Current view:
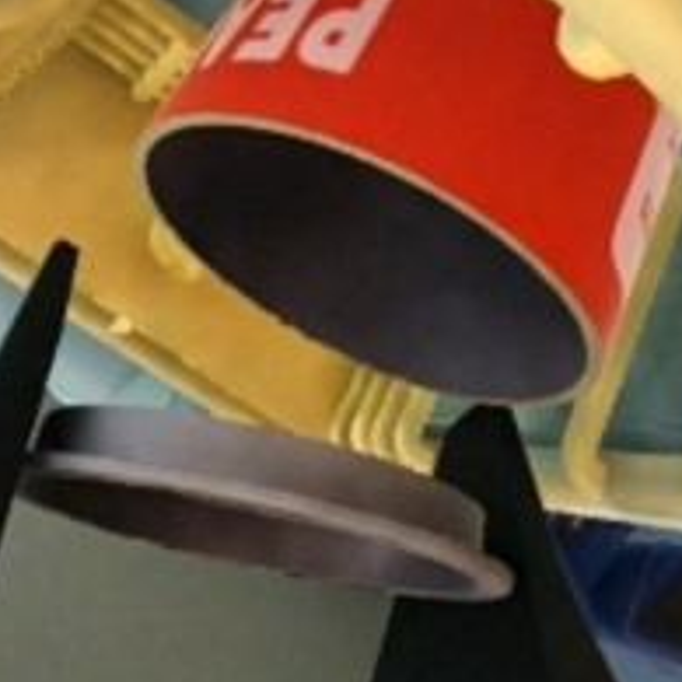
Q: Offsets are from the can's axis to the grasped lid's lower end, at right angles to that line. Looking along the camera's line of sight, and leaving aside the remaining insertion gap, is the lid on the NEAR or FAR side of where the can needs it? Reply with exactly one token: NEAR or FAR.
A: FAR
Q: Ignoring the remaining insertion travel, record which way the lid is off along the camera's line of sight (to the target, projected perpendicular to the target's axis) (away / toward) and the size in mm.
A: Away, 18.2 mm
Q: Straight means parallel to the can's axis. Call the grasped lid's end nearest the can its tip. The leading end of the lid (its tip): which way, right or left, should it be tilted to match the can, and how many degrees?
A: Right, 15°
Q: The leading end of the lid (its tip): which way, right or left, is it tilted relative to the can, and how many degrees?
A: Left, 15°
